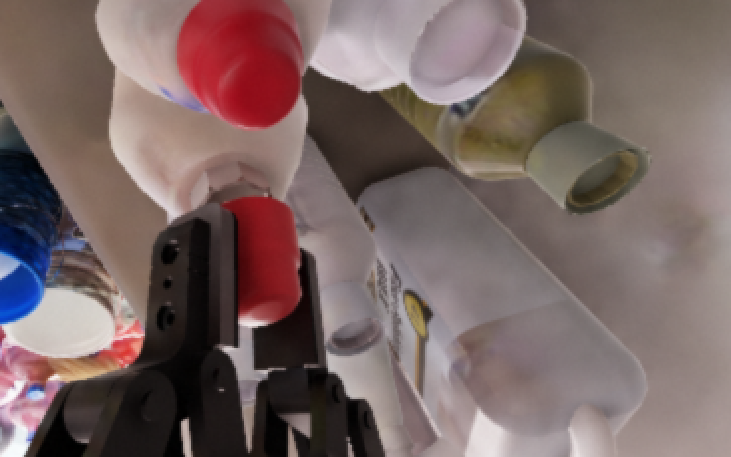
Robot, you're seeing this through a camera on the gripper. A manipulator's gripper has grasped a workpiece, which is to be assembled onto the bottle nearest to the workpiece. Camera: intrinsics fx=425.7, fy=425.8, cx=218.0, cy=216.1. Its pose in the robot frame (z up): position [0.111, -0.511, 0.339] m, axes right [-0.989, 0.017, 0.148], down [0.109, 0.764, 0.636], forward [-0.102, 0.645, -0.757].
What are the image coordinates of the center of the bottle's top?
(235, 215)

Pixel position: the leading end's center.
(240, 232)

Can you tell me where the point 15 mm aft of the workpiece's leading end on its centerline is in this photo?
(254, 271)

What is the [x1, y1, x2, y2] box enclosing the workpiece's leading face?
[186, 193, 293, 265]

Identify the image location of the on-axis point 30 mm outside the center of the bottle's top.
(254, 283)

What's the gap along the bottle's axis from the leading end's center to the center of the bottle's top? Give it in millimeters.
9.1 mm

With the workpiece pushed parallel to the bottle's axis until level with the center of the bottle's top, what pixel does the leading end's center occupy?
(235, 214)

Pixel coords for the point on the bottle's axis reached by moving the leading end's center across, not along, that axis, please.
(240, 233)

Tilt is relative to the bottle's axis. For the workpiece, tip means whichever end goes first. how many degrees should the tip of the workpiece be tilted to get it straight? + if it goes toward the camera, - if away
-10°

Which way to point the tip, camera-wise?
Away from the camera.

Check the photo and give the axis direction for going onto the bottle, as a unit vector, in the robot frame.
[0.00, 0.00, -1.00]

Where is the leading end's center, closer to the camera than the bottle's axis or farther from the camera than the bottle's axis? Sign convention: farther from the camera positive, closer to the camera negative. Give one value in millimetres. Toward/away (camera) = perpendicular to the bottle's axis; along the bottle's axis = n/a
-0.2

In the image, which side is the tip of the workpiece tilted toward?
Left

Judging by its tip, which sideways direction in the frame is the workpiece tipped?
Left

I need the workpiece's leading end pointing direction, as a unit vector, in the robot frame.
[0.08, -0.16, -0.98]
